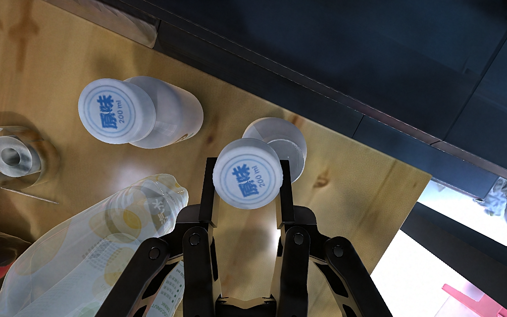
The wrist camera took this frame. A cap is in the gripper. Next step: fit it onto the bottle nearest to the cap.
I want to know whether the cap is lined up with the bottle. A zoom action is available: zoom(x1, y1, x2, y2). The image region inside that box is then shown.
zoom(190, 70, 390, 270)
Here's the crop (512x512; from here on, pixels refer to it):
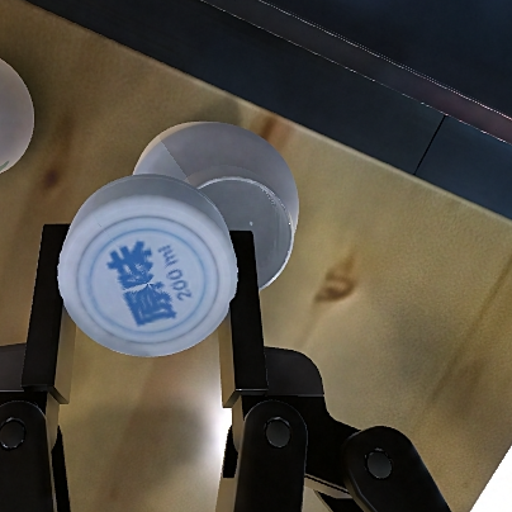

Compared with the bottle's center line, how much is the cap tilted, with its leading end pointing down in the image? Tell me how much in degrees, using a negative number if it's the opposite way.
-8.8

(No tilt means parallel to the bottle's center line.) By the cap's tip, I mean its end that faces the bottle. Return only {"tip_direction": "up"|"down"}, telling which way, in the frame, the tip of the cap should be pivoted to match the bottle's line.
{"tip_direction": "down"}
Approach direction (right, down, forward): [-0.01, -0.20, 0.98]
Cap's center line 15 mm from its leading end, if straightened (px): [148, 269]
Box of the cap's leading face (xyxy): [67, 173, 229, 322]
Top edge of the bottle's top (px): [231, 173]

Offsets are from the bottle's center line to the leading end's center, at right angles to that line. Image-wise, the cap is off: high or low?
Low

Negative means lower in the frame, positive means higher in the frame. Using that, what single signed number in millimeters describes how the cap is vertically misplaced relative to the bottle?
-2.0 mm
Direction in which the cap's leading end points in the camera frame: [-0.01, -0.35, 0.94]
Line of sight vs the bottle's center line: 15.5°
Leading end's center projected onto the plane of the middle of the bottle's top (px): [149, 246]
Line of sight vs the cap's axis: 23.5°
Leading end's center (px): [149, 252]
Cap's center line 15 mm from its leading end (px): [147, 279]
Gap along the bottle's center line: 6.0 mm
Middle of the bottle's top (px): [229, 238]
